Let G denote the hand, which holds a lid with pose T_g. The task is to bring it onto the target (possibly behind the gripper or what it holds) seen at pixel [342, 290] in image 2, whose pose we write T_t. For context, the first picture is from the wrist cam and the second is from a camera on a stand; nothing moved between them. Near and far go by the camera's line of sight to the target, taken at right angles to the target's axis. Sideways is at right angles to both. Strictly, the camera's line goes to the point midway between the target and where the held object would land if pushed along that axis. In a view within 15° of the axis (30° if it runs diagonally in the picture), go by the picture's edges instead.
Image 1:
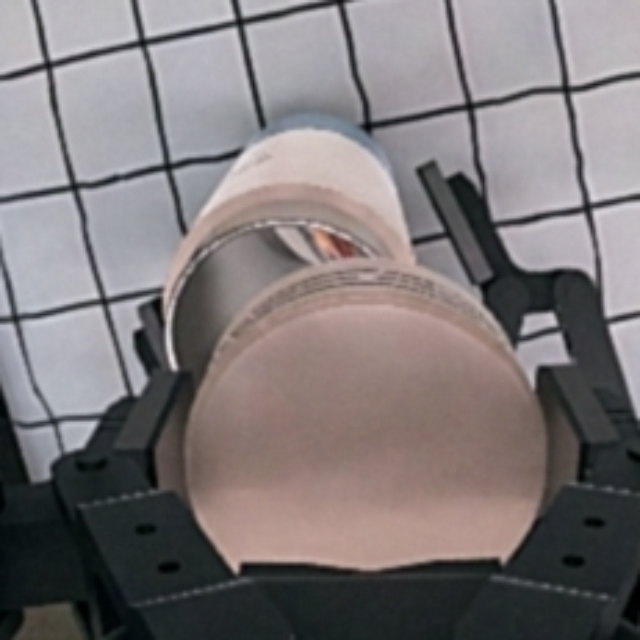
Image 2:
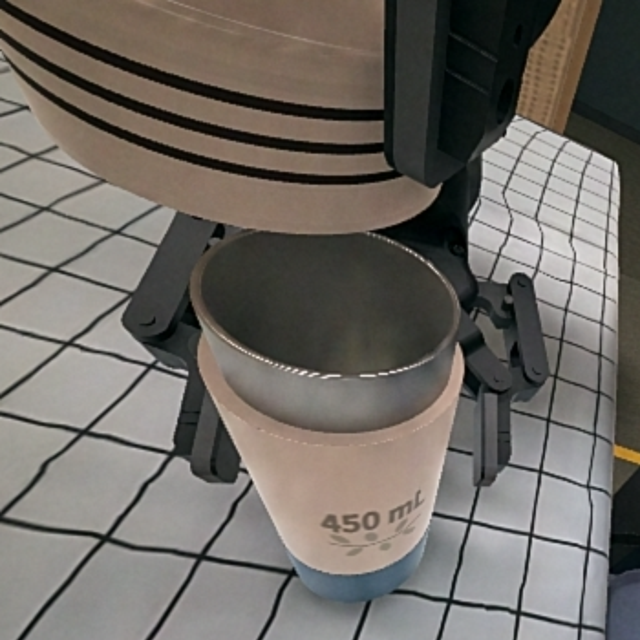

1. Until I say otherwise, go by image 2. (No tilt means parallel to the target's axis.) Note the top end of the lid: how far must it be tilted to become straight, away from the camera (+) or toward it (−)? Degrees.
2°

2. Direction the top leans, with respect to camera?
Toward the camera.

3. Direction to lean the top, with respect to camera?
Away from the camera.

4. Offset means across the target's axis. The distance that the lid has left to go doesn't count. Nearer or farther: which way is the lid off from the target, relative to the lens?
Farther

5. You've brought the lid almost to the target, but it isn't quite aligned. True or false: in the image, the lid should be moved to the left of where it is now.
False
